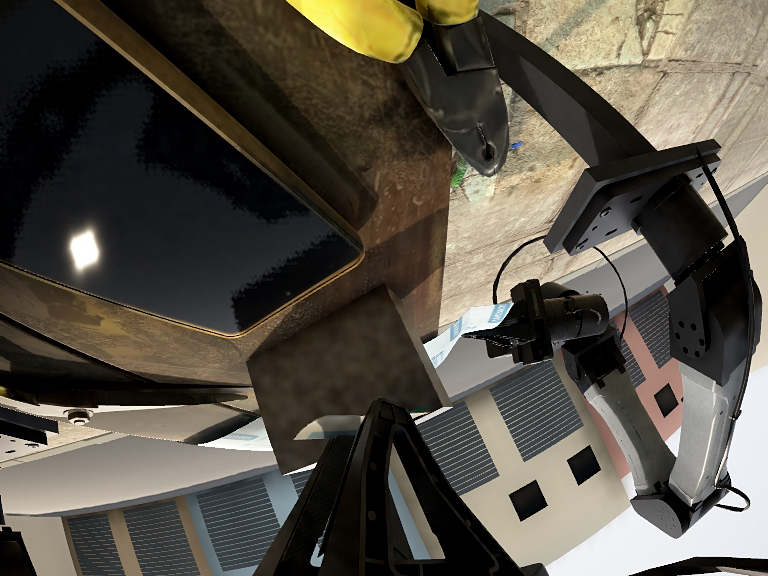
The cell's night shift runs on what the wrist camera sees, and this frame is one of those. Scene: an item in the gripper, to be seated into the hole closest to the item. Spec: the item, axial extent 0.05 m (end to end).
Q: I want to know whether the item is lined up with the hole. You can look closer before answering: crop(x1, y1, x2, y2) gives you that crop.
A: crop(280, 280, 510, 510)
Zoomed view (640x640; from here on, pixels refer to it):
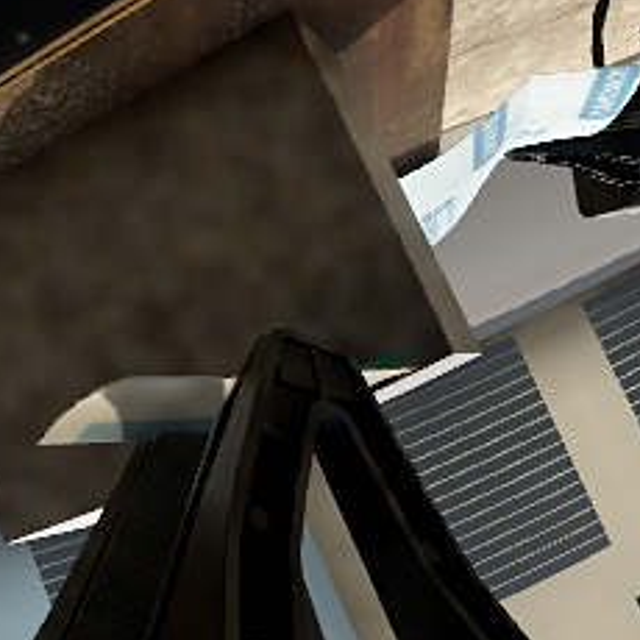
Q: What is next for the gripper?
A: Tilt the item's back end 26° right, pivoting on its leading end. Move the item 9.7 mm left and 1.9 mm up in the image. Then guide it straight in.
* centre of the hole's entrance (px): [351, 378]
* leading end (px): [362, 393]
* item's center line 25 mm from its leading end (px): [238, 402]
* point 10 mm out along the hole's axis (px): [335, 379]
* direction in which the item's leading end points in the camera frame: [0.71, 0.21, 0.67]
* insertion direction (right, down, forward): [0.33, 0.31, 0.89]
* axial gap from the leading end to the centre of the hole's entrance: 28.2 mm
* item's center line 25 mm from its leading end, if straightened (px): [312, 399]
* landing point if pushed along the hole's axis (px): [404, 388]
